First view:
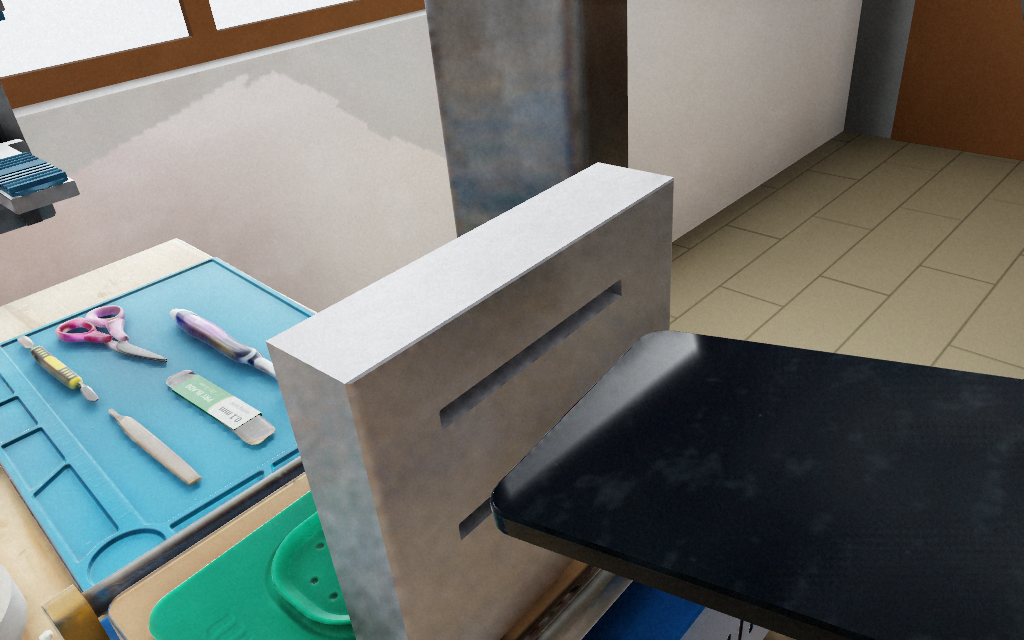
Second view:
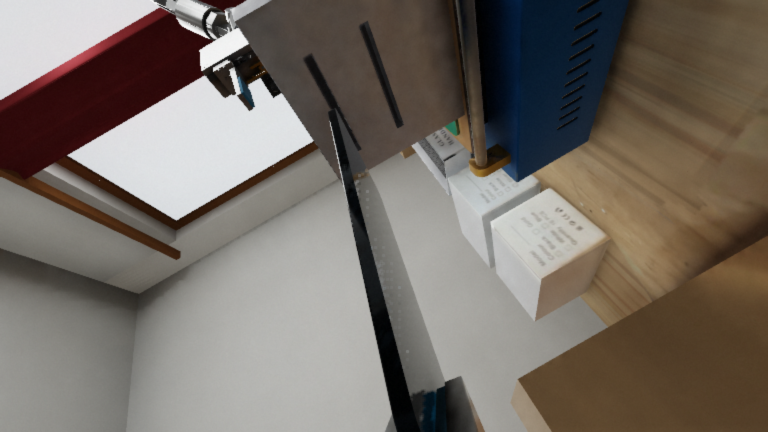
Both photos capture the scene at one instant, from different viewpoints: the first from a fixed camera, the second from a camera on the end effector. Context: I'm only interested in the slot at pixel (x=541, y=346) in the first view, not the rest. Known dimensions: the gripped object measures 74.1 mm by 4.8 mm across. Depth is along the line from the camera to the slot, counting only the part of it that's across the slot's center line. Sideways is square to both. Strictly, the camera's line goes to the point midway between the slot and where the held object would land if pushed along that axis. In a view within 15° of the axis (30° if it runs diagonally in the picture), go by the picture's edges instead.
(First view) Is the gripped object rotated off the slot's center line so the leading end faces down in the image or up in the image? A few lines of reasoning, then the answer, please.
Leading end at (576, 411)
50 mm back along its center line: (807, 462)
If it were straight, that would be at (795, 507)
The difference has a component of 45.9 px up in the image
At about 5.43 px/mm, that's 45.9 / 5.43 = 8.5 mm
Its rear end leans asin(8.5 / 50) = 10° that way, so its leading end points down in the image
Answer: down
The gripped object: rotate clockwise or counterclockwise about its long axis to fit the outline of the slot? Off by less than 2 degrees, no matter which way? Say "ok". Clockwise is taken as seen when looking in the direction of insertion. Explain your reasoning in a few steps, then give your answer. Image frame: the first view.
Across its leading end, its midline runs from (575, 402) to (578, 420)
Matched to the slot, that would run from (575, 402) to (578, 419)
So it's rolled about 1° clockwise
Answer: ok
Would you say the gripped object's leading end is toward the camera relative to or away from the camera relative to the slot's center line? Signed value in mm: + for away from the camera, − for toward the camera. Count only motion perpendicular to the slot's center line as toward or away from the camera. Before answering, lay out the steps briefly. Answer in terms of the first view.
The first view: leading end at (576, 411), slot at (541, 346)
The second view: leading end at (356, 155), slot at (336, 110)
Let g be the gap along the axis, d the offset away from the first view's camera, and s the offset downward in the first view
s ≈ 11.2 mm
In the first view it looks 12.6 mm out along the axis: 0.84 g + 0.55 d - 0.02 s = 12.6
In the second view it looks 30.3 mm out along the axis: 0.48 g - 0.6 d + 0.64 s = 30.3
Solving: g = 26.6 mm, d = -17.3 mm
Answer: -17.3
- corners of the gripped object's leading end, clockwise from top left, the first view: (644, 331), (646, 347), (487, 515), (482, 496)
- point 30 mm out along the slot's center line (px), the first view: (638, 384)
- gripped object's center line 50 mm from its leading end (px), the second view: (370, 203)
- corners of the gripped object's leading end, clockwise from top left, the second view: (328, 111), (336, 108), (378, 190), (372, 193)
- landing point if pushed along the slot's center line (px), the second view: (344, 136)
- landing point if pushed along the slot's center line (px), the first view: (489, 372)
